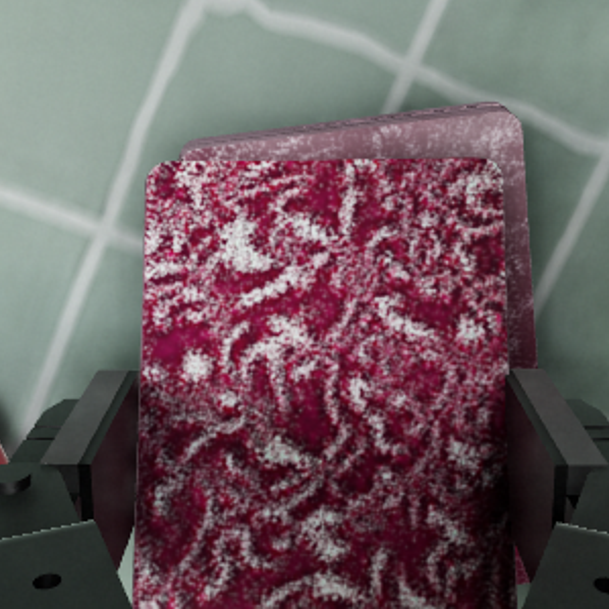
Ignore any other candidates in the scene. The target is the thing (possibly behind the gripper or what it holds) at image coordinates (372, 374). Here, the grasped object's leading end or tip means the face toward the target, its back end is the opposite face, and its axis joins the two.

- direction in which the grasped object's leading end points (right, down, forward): [0.05, 0.18, 0.98]
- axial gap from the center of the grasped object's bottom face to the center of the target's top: 19 mm
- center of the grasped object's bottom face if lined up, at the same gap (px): (382, 415)
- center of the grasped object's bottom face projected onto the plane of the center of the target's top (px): (317, 388)

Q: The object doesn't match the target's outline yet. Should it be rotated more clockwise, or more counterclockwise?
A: It should be rotated more counterclockwise.

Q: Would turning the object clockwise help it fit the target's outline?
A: No.

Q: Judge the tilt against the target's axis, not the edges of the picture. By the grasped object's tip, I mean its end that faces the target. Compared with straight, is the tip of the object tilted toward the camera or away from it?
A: The tip is tilted 22° away from the camera.

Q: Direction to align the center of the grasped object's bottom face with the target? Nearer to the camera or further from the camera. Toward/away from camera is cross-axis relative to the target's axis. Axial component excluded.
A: nearer

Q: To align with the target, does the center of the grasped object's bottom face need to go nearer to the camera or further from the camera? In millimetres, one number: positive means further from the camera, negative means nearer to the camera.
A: -1

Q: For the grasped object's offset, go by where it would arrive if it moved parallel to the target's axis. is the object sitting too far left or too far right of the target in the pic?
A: too far left
